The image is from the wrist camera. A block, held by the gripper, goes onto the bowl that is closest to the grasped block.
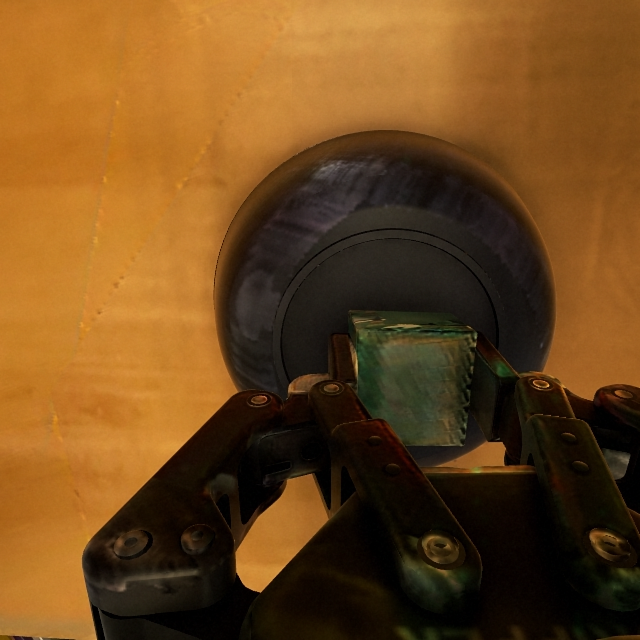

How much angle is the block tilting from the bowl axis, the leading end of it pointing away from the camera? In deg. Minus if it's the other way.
0

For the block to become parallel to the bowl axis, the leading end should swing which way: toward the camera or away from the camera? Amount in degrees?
0 degrees

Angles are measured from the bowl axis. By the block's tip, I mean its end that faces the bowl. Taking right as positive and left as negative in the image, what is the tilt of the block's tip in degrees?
-5°

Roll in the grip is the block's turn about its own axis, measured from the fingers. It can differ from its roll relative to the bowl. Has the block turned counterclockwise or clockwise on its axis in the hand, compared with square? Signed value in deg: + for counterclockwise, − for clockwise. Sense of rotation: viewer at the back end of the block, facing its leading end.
-2

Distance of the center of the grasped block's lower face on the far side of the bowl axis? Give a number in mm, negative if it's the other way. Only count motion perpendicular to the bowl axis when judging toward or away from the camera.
3.7

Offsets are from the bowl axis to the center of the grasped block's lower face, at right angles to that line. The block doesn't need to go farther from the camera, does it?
No, it doesn't.
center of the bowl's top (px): [384, 345]
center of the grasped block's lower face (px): [396, 362]
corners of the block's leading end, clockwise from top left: [348, 309], [451, 311], [441, 411], [344, 410]
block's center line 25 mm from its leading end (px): [409, 388]
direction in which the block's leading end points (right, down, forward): [-0.02, -0.26, 0.97]
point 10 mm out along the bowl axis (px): [386, 354]
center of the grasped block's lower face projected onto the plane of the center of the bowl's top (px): [394, 352]
